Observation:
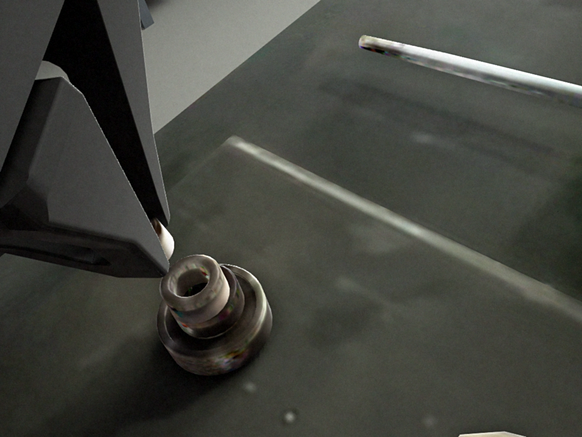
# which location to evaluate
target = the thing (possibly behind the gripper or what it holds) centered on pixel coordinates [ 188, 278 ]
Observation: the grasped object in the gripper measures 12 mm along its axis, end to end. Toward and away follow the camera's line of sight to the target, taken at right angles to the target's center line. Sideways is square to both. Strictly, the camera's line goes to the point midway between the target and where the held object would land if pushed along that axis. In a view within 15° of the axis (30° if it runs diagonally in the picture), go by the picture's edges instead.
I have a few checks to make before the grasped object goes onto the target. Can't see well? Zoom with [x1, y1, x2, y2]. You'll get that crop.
[90, 170, 290, 370]
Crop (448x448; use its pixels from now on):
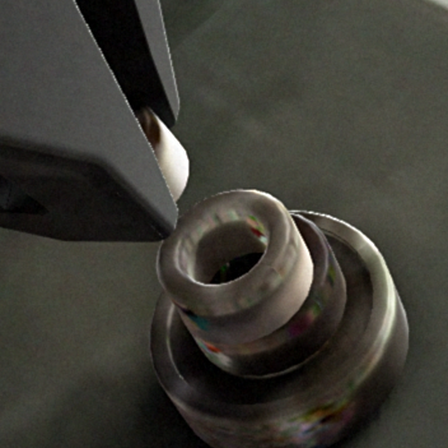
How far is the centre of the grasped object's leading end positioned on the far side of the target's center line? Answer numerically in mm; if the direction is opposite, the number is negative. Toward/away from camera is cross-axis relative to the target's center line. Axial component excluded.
9.1
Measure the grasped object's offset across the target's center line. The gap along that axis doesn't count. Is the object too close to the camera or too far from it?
Too far
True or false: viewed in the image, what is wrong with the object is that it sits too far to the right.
False
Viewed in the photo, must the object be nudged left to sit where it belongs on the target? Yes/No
No
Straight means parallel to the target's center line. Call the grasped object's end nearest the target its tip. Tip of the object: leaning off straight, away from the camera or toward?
Away
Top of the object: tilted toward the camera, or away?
Toward
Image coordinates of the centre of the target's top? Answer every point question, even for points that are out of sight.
(222, 242)
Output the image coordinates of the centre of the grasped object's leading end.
(143, 180)
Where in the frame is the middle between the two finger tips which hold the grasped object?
(126, 173)
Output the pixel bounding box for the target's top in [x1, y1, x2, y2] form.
[154, 185, 291, 303]
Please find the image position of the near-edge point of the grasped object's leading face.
(166, 217)
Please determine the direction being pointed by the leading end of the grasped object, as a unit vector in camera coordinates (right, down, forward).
[0.22, 0.45, 0.87]
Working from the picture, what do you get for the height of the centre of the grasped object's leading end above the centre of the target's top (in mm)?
5.5 mm
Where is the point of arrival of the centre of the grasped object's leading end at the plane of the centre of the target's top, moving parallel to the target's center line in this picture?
(161, 209)
